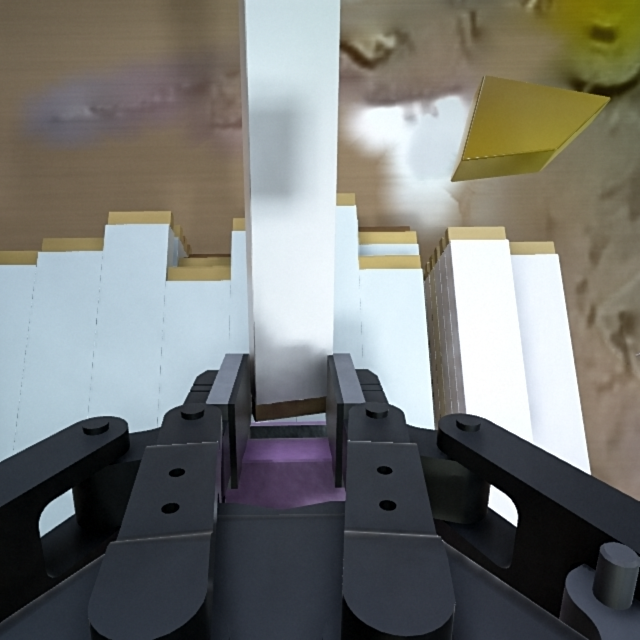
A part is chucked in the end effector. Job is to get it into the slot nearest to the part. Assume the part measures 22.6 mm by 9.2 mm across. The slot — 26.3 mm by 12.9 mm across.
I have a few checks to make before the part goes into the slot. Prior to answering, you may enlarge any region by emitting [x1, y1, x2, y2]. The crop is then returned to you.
[100, 100, 490, 490]
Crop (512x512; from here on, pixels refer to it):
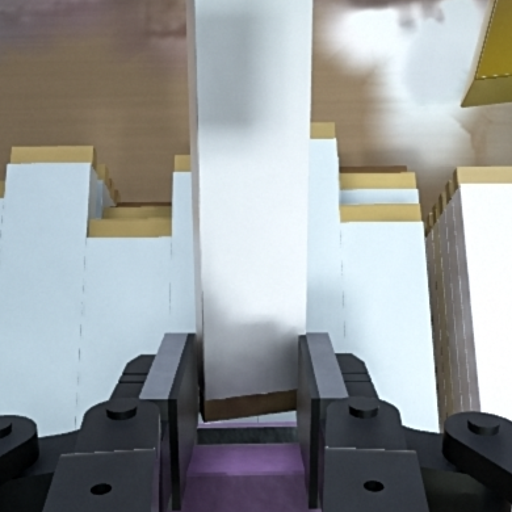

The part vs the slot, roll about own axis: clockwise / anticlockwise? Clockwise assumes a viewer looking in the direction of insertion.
Anticlockwise

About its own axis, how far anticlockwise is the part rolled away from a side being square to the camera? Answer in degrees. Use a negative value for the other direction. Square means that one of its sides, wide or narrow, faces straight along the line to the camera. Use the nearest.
+14

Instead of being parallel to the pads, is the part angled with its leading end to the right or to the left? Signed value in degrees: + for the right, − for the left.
0

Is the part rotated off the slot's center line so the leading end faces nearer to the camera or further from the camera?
Further

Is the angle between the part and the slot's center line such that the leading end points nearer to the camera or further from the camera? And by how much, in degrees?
Further, 13 degrees

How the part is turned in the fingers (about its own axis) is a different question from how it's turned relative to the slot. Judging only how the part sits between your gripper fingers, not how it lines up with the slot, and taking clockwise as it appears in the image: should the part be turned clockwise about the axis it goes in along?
Yes

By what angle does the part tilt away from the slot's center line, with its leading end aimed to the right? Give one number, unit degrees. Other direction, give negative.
-1

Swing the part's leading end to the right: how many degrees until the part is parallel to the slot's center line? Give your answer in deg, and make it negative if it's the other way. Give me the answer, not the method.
+1

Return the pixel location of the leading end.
[251, 412]

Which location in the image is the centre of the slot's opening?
[252, 435]

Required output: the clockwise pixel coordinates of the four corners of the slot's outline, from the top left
[197, 428], [308, 426], [311, 442], [191, 444]

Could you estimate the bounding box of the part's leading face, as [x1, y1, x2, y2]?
[199, 401, 301, 423]

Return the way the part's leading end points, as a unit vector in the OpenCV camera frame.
[-0.01, 0.95, 0.31]

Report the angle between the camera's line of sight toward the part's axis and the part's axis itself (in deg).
62 degrees

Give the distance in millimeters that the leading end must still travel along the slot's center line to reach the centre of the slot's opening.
5.4 mm

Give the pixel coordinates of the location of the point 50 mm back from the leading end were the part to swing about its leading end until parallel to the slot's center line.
[247, 190]

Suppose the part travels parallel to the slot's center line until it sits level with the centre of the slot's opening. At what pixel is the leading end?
[251, 435]
